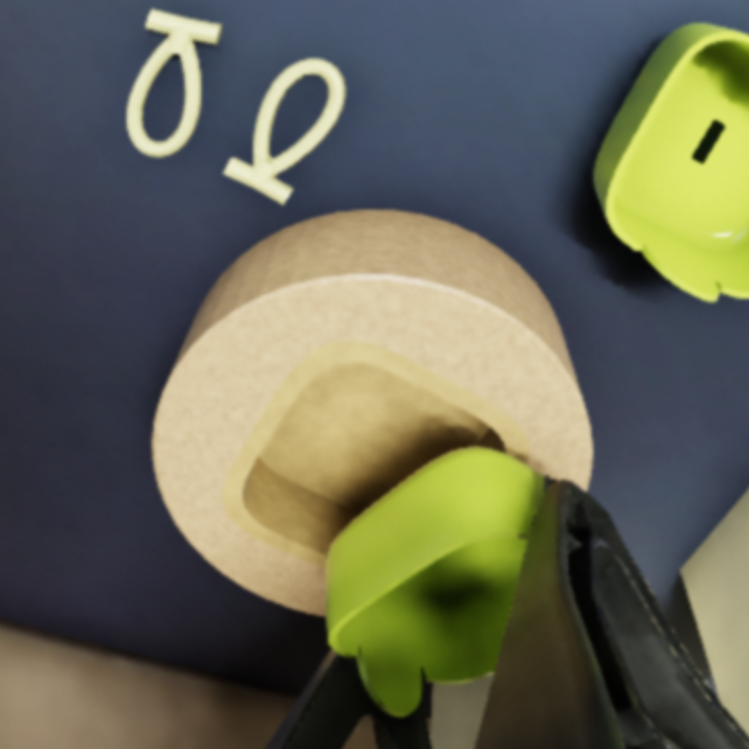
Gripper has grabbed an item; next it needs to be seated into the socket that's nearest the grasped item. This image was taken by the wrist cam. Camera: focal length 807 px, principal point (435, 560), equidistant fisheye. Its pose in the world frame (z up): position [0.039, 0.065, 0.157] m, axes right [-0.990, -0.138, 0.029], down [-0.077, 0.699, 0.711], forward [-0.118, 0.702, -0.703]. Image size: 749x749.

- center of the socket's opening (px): (371, 479)
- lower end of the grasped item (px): (455, 523)
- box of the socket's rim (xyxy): [242, 362, 505, 573]
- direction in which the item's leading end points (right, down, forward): [-0.15, -0.82, 0.55]
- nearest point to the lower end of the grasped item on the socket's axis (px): (369, 517)
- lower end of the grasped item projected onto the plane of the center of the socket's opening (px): (453, 484)

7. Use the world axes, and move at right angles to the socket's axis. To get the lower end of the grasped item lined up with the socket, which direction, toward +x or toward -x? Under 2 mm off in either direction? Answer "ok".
+x

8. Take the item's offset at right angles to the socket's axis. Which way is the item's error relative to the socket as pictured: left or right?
Right

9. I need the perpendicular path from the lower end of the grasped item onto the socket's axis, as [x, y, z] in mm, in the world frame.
[16.5, 0.4, 0.0]

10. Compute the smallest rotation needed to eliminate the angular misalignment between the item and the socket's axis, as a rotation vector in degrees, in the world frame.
[10, 9, 0]

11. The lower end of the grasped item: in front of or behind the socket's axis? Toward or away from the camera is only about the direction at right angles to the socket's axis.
behind

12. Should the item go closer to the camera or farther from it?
Closer

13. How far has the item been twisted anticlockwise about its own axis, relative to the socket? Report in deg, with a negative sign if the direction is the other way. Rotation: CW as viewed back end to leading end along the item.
-11

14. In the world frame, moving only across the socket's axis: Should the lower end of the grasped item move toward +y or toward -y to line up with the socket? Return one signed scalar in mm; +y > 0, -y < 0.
+0.4

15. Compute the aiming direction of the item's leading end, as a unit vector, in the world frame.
[0.15, -0.17, -0.97]

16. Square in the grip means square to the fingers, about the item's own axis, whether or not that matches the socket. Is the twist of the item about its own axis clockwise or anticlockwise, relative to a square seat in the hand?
clockwise

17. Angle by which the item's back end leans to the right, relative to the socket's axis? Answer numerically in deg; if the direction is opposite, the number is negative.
+7

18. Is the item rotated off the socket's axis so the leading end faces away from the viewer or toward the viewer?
toward

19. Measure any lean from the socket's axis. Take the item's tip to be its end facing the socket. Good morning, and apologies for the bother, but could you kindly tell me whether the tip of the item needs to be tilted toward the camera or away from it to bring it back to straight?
Away
